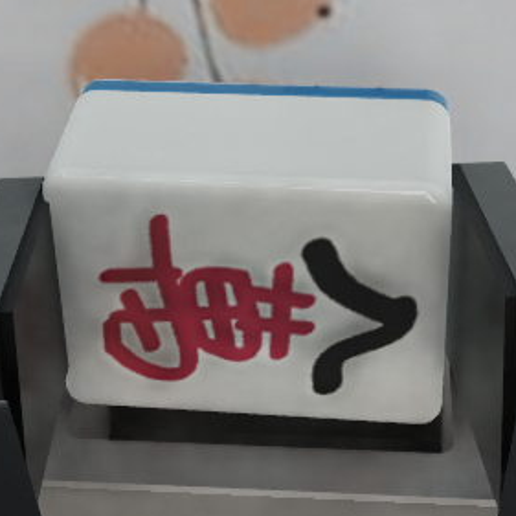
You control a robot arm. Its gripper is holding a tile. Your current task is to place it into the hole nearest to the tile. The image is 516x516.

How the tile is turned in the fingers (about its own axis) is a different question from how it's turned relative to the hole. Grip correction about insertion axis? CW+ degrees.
-7°
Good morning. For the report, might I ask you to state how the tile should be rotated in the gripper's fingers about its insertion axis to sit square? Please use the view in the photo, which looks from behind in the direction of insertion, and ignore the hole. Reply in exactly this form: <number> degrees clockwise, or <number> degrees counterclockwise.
7 degrees counterclockwise
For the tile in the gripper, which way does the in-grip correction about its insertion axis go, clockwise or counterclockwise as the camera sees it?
counterclockwise
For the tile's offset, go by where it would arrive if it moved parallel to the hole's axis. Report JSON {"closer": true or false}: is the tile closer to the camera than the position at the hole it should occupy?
{"closer": false}
